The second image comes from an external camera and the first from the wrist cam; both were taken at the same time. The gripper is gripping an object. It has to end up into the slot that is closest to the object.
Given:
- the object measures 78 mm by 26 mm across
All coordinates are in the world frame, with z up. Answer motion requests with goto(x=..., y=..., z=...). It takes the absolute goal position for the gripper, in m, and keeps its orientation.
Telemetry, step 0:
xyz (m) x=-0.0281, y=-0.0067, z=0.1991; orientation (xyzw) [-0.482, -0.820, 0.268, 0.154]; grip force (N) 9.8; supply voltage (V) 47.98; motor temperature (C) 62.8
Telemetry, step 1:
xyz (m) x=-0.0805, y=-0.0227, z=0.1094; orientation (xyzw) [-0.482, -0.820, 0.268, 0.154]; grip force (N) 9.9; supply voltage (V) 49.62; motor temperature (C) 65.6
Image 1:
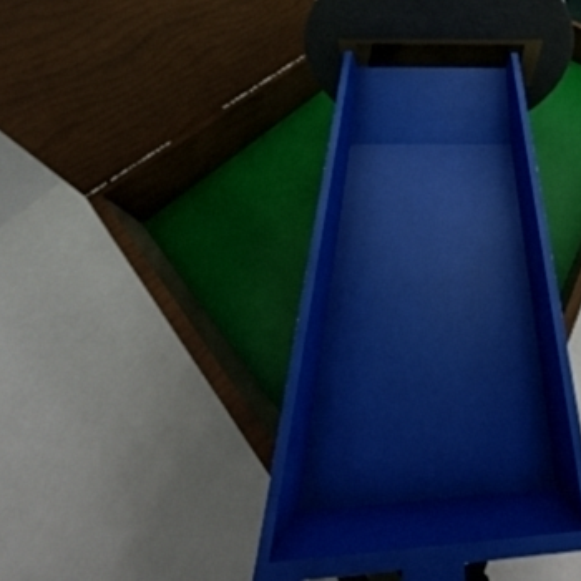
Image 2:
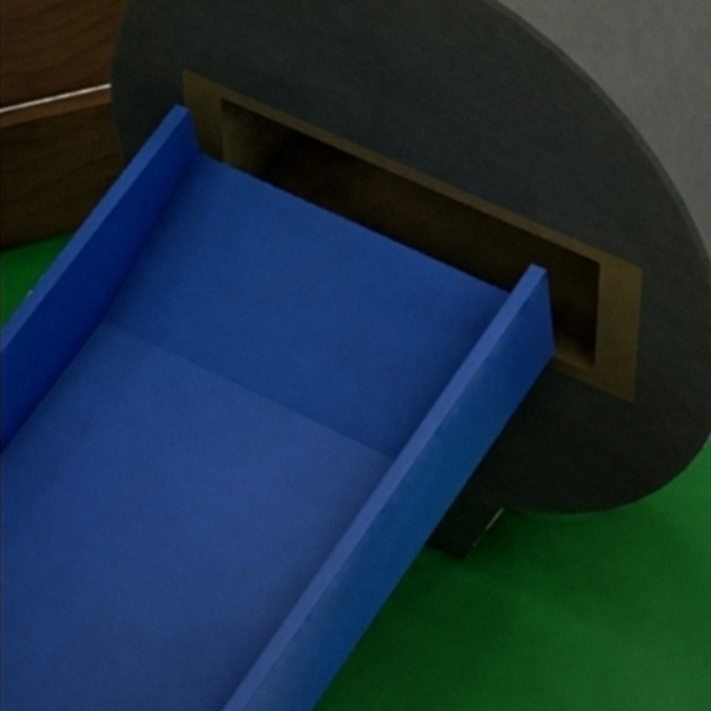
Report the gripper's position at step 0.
x=-0.0281, y=-0.0067, z=0.1991
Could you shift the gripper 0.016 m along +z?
goto(x=-0.0805, y=-0.0227, z=0.1254)
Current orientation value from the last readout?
[-0.482, -0.820, 0.268, 0.154]
